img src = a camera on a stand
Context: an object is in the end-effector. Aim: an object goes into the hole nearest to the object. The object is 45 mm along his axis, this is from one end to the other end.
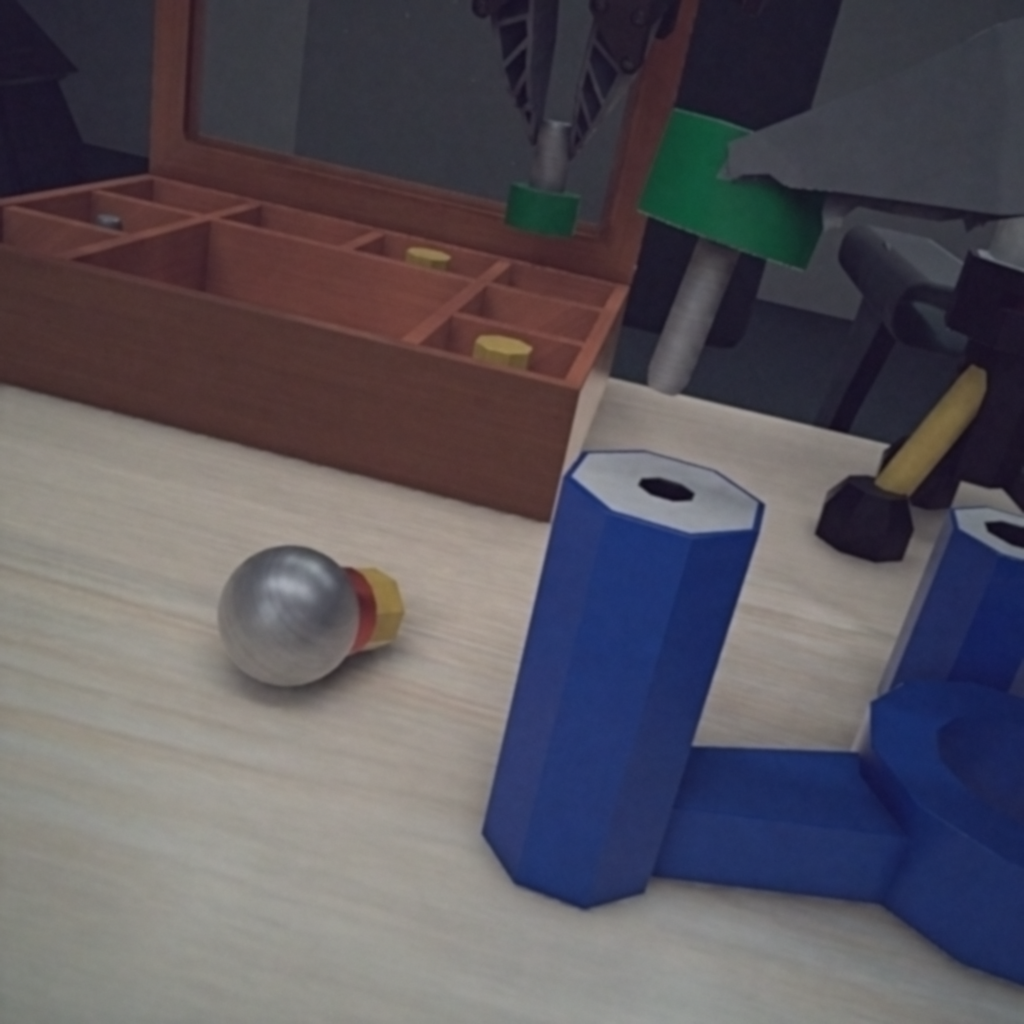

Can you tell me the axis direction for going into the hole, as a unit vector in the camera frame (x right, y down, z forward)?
[-0.19, 0.89, 0.41]
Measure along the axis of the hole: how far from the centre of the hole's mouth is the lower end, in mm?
17 mm
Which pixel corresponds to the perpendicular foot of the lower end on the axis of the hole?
[689, 404]
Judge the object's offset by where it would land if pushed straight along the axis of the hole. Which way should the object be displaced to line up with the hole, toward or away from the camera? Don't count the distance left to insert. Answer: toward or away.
toward
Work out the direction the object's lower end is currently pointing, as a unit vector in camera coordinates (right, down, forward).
[-0.32, 0.89, 0.32]
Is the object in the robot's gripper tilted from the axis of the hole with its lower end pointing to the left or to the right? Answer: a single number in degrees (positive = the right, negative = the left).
-7
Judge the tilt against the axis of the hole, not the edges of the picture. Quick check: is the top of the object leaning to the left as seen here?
No.
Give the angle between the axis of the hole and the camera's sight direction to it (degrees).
69°
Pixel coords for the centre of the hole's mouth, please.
[666, 489]
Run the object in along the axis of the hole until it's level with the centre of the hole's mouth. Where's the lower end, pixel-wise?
[640, 474]
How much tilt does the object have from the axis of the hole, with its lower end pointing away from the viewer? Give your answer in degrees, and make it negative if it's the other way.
-6
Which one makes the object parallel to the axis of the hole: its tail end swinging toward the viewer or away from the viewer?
Toward
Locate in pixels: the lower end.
[662, 390]
